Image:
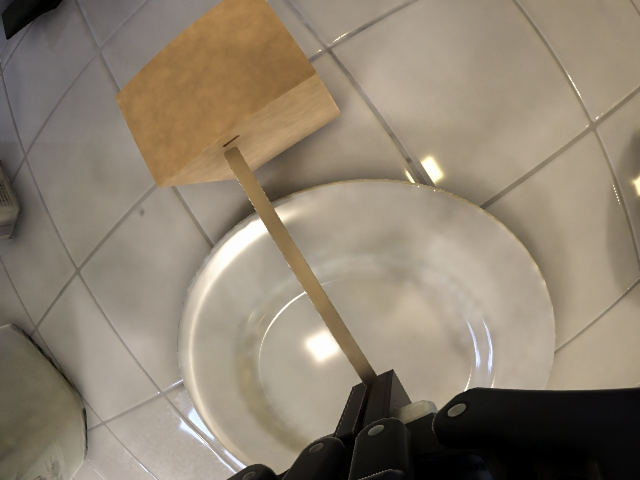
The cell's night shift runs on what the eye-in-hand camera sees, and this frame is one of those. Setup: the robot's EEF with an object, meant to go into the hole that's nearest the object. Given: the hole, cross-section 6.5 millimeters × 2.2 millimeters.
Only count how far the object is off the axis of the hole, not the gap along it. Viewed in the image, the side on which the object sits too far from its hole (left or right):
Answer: Left
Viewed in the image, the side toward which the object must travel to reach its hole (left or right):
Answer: Right
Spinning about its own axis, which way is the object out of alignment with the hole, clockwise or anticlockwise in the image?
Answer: It's out clockwise.
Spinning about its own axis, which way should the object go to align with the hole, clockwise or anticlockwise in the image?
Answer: It should go anticlockwise.
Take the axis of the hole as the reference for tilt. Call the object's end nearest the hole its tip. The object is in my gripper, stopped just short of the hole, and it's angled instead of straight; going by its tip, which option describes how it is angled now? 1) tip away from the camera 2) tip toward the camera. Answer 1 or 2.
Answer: 1
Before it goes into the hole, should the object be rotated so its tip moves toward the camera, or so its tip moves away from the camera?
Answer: It should be rotated so its tip moves toward the camera.
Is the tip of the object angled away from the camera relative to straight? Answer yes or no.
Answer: yes
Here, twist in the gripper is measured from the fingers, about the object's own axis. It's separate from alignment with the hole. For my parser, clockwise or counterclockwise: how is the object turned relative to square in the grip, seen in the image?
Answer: clockwise
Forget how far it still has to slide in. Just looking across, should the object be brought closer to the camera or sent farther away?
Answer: closer
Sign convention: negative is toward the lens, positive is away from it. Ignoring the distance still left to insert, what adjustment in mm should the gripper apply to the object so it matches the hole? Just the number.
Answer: -5.2
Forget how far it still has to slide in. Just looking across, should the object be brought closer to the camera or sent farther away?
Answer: closer
